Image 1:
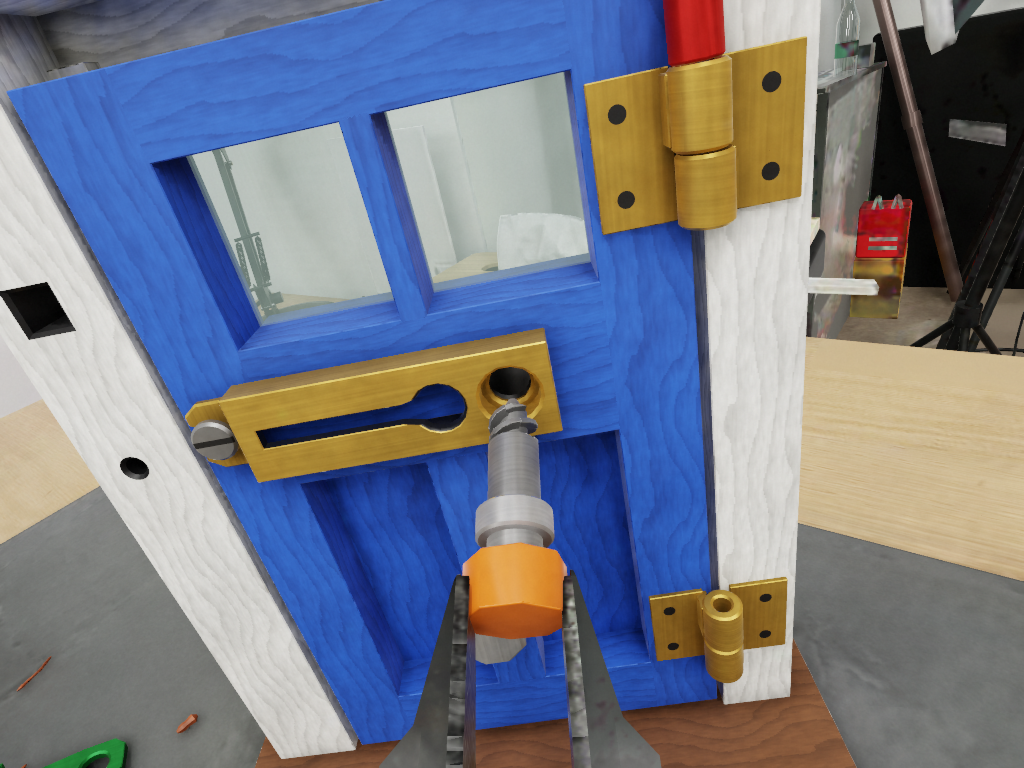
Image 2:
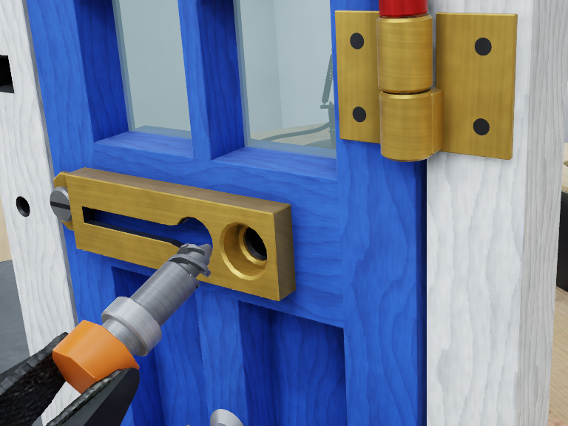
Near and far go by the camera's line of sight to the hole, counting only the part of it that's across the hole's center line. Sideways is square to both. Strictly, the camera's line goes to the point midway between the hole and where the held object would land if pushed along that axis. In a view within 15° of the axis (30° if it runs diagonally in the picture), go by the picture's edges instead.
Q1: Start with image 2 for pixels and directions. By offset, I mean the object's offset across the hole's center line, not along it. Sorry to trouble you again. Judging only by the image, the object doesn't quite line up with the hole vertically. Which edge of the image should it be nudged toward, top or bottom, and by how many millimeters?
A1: Bottom, 6.3 mm

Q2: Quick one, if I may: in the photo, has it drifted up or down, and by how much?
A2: Up, 6.3 mm

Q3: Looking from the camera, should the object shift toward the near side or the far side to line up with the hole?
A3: Far side

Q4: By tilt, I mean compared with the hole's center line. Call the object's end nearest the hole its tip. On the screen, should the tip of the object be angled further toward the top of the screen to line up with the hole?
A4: No

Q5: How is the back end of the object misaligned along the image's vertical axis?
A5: Tilted down

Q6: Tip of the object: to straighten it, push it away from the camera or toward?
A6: Away

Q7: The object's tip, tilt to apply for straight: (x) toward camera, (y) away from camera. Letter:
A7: y
